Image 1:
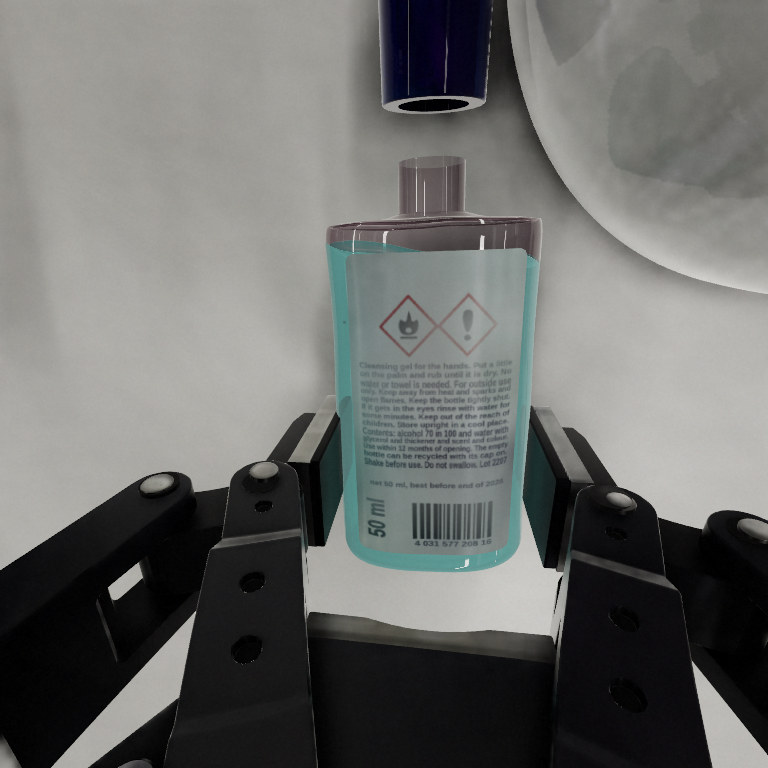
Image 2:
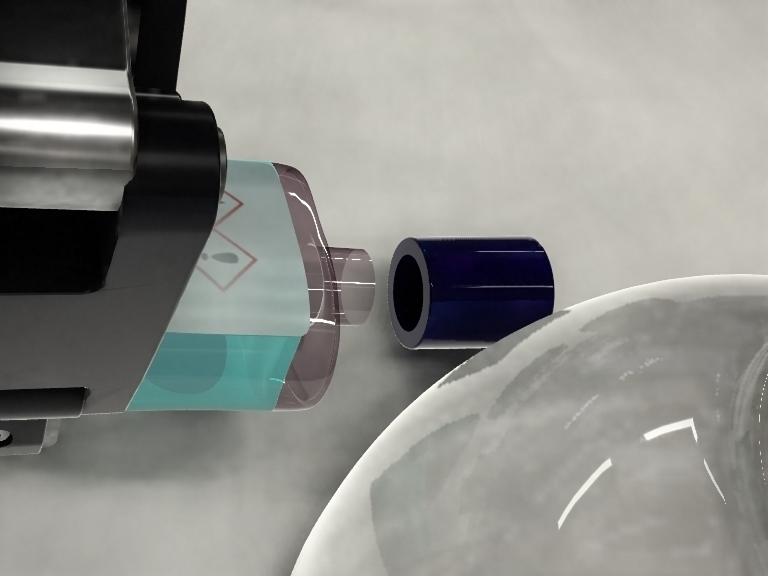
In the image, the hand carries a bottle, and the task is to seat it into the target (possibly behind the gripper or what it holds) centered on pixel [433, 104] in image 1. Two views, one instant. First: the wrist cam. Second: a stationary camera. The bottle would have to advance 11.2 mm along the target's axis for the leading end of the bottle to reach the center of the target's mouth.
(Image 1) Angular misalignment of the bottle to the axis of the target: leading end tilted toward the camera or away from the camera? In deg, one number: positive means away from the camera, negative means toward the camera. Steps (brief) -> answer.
If it were straight, the bottle would be seen about 86° from end-on
It's seen about 81° from end-on
Its tail end leans 86 - 81 = 5° toward the camera, so its leading end points away from the camera
=> +5
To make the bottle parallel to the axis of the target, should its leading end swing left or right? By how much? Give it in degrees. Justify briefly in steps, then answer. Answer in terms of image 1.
Leading end at [431, 162]
50 mm back along its center line: [431, 378]
If it were straight, that would be at [430, 372]
The difference has a component of 1.0 px right
At about 3.85 px/mm, that's 1.0 / 3.85 = 0.3 mm
Its tail end leans asin(0.3 / 50) = 0° that way
=> 0°
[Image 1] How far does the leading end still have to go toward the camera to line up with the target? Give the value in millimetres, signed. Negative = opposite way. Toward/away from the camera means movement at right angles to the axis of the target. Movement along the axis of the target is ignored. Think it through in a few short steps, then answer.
Image 1: leading end at [431, 162], target at [433, 104]
Image 2: leading end at [357, 287], target at [408, 293]
Let g be the gap along the axis, d the offset away from image 1's camera, and s the offset to the right in image 1
s ≈ -0.3 mm
In image 1 it looks 10.8 mm out along the axis: 0.99 g + 0.16 d = 10.8
In image 2 it looks -1.3 mm across the axis (down is positive): 0.61 d + 0.79 s = -1.3
Solving: g = 11.2 mm, d = -1.7 mm
=> -1.7
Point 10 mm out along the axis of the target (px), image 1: [433, 156]
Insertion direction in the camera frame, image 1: [-0.04, -0.92, -0.39]
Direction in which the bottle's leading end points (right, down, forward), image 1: [-0.03, -0.95, -0.30]
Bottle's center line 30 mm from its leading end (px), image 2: [207, 280]
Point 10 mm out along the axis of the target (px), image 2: [361, 294]
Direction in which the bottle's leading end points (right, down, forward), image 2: [0.89, 0.04, 0.46]
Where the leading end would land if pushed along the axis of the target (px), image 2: [410, 286]
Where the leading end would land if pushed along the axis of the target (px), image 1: [431, 103]
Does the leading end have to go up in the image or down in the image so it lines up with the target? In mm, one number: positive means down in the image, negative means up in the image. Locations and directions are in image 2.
+1.3
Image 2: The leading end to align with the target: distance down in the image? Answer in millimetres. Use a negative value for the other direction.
+1.3
